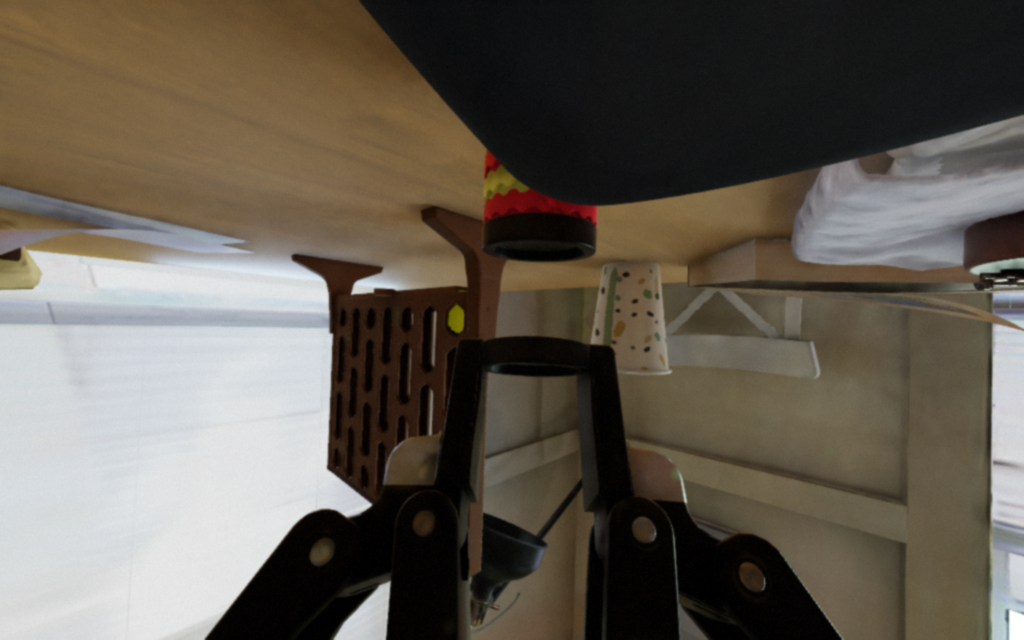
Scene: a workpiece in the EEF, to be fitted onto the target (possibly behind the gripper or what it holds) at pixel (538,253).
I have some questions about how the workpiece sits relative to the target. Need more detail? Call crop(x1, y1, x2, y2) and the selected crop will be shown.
crop(390, 150, 640, 400)
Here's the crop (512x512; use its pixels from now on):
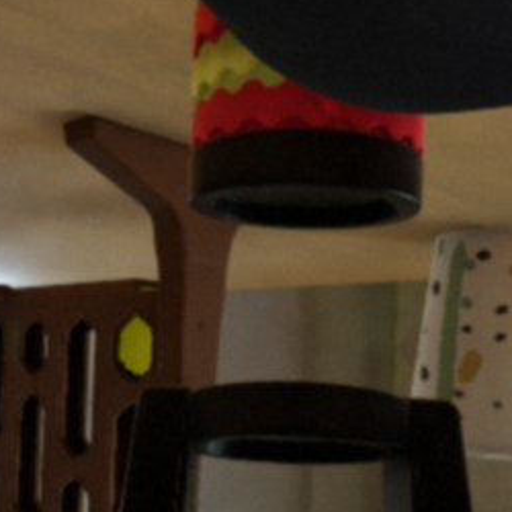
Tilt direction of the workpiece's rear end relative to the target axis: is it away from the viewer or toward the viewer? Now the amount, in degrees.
Toward, 14°
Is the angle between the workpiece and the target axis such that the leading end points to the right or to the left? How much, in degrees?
0°
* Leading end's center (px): [295, 405]
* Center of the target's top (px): [303, 210]
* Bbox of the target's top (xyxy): [189, 183, 422, 231]
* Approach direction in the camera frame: [0.04, -1.00, 0.02]
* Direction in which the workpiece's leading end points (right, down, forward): [0.04, -0.97, 0.25]
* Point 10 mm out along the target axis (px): [301, 283]
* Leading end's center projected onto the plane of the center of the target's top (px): [302, 208]
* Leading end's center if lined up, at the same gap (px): [296, 404]
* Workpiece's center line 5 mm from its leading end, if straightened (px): [293, 441]
